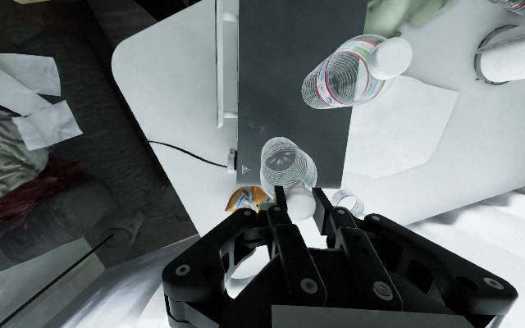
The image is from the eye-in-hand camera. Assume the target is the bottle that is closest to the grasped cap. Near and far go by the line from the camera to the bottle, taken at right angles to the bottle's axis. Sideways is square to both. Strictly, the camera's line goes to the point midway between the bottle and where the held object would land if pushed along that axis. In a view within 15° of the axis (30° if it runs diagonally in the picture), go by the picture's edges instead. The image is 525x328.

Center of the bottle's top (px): (293,187)
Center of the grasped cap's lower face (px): (297,200)
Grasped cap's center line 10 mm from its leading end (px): (299,207)
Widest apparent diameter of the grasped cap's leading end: 33 px
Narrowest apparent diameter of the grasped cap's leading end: 27 px
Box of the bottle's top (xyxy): [277, 173, 308, 201]
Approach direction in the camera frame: [0.01, -0.24, 0.97]
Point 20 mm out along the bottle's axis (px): (296,196)
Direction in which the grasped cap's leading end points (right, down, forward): [0.01, -0.40, 0.92]
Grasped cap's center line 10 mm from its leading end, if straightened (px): (299,205)
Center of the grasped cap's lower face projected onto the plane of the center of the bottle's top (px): (293,191)
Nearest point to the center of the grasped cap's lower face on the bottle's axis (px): (296,196)

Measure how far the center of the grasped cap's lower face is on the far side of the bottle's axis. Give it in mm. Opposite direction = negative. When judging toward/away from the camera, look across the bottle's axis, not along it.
+3.5

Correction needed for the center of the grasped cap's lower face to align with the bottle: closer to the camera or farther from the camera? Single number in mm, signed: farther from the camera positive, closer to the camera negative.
-3.5

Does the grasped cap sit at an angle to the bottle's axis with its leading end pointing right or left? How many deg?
Right, 3.5°

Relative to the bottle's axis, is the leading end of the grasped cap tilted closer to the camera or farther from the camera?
Closer

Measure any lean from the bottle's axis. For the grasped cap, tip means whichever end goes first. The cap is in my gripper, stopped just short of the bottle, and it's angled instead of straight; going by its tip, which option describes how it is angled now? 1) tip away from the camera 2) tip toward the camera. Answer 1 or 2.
2
